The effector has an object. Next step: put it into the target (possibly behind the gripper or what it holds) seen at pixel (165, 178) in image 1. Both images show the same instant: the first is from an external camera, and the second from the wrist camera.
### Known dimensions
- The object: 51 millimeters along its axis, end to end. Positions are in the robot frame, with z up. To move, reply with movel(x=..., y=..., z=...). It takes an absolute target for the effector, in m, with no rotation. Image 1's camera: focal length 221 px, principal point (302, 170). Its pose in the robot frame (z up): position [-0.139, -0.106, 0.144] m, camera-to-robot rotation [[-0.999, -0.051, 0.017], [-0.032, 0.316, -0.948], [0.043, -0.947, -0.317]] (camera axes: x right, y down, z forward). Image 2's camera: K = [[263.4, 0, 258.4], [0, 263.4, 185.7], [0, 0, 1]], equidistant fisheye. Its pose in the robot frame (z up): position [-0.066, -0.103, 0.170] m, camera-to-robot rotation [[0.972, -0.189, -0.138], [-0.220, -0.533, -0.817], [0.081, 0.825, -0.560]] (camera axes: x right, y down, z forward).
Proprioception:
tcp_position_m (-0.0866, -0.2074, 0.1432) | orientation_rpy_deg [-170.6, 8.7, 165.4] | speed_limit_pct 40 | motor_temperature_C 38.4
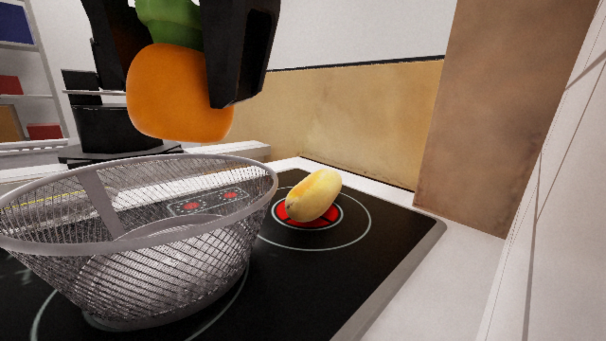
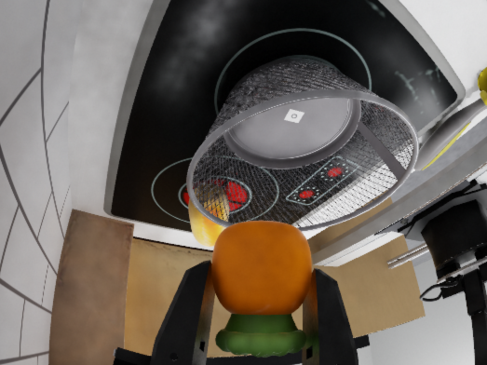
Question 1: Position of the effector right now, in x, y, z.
(-0.0866, -0.2074, 0.1432)
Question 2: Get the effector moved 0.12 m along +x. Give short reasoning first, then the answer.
Now at (-0.0866, -0.2074, 0.1432)
Move by (0.1200, 0.0000, 0.0000)
x: -0.0866 + 0.1200 = 0.0334
y: -0.2074 + 0.0000 = -0.2074
z: 0.1432 + 0.0000 = 0.1432
Final answer: movel(x=0.0334, y=-0.2074, z=0.1432)
